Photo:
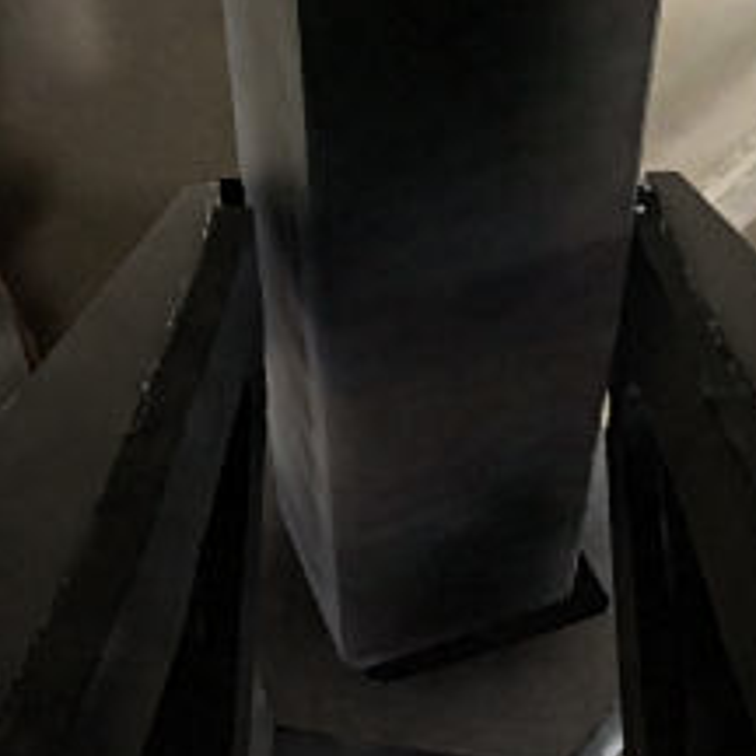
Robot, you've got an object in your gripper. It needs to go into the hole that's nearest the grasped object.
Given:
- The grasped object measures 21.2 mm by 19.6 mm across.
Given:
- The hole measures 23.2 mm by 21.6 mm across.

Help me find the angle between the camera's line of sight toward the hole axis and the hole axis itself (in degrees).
33 degrees

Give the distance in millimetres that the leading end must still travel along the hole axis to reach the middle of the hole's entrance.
1.7 mm

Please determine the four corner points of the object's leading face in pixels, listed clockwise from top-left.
[275, 498], [489, 432], [578, 593], [347, 673]

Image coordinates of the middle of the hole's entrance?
[450, 554]

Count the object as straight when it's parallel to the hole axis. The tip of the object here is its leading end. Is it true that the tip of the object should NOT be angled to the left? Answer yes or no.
no

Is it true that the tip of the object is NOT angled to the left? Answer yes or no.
yes

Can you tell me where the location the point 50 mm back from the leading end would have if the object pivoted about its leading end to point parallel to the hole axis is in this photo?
[507, 133]

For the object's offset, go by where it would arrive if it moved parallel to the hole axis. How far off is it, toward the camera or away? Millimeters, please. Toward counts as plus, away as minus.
+1.0 mm

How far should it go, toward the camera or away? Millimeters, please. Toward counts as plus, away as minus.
-1.0 mm

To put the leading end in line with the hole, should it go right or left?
Right

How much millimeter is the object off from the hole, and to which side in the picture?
2.5 mm to the left

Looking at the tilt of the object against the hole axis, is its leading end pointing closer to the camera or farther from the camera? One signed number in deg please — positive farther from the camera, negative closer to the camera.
2

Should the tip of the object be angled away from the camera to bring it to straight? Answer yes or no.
no

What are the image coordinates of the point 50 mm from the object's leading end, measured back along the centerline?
[428, 141]

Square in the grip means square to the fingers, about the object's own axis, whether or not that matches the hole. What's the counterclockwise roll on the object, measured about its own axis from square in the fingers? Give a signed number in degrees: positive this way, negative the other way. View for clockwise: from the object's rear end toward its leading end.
21

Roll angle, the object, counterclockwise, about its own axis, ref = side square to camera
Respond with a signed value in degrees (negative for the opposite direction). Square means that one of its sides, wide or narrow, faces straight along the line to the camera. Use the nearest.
22

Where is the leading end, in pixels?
[423, 547]

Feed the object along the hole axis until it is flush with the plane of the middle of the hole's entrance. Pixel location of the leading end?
[420, 557]
